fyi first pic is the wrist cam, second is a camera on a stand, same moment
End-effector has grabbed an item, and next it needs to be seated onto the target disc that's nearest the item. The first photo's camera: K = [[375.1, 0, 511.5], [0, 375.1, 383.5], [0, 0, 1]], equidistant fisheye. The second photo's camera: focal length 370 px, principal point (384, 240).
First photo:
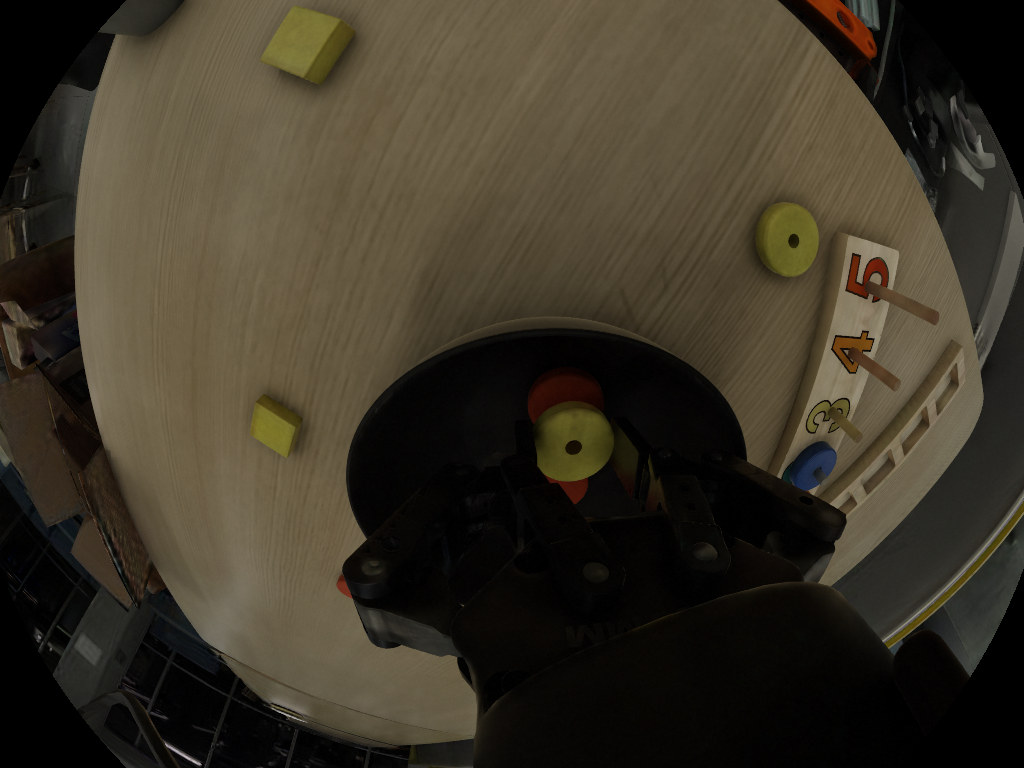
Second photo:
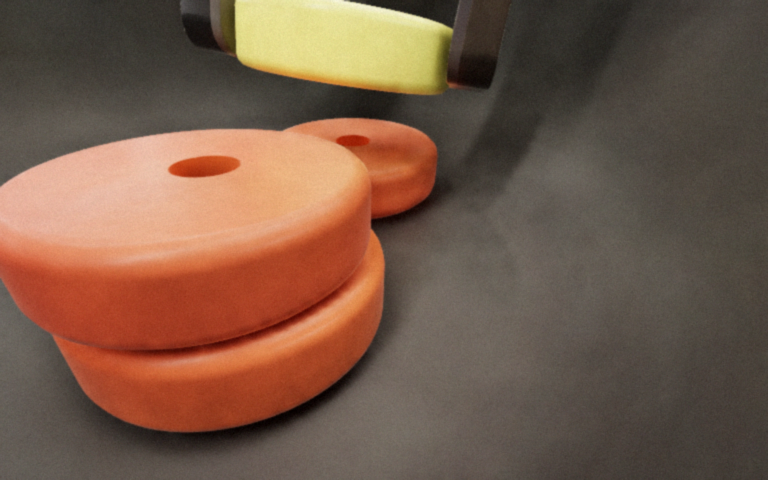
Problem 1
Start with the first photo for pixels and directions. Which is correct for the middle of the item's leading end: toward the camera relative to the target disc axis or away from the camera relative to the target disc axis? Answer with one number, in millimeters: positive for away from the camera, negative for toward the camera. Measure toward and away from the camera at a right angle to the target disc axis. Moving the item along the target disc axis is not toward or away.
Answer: 6.7
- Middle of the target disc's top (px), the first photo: (566, 409)
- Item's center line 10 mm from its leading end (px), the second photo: (351, 16)
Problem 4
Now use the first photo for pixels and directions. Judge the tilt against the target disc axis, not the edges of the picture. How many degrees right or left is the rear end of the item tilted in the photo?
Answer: 6° right.
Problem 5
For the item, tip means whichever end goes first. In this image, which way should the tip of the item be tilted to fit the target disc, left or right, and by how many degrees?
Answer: Right, 6 degrees
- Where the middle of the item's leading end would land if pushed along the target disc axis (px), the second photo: (347, 148)
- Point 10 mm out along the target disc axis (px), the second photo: (352, 90)
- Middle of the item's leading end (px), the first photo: (569, 437)
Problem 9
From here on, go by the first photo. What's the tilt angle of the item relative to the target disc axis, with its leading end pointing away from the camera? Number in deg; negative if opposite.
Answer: 7
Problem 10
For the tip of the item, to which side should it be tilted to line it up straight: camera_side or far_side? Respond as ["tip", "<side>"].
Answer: ["tip", "camera_side"]
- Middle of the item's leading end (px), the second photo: (346, 79)
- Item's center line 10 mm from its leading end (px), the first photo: (574, 448)
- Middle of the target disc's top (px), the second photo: (353, 138)
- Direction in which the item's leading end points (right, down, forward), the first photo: [-0.04, -0.35, 0.93]
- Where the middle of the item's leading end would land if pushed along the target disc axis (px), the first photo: (567, 420)
